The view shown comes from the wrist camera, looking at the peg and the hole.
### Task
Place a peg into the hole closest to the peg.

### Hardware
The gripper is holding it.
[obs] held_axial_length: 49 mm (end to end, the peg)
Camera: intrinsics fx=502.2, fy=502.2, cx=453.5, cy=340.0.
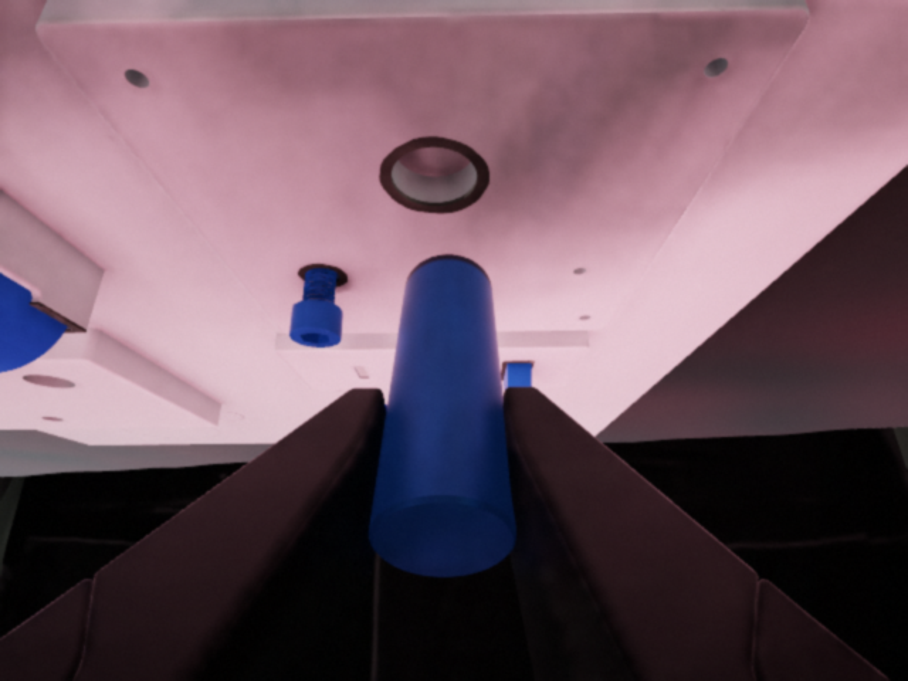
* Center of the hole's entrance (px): [434, 179]
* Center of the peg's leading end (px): [448, 291]
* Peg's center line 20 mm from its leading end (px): [447, 363]
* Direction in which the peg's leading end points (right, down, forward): [0.00, -0.62, 0.78]
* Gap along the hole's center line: 24.5 mm
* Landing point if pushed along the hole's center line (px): [448, 185]

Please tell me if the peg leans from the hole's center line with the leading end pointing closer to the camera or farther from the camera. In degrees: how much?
29 degrees farther

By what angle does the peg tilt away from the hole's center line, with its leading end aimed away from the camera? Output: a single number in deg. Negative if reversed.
+29

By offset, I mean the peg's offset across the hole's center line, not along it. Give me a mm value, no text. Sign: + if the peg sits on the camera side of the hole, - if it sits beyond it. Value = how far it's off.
-1.7

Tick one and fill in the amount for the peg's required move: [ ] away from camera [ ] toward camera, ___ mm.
Toward camera, 1.7 mm

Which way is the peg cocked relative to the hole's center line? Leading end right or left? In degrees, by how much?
1 degree right

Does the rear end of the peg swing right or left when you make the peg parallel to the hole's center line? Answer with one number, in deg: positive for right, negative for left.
+1
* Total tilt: 29 degrees
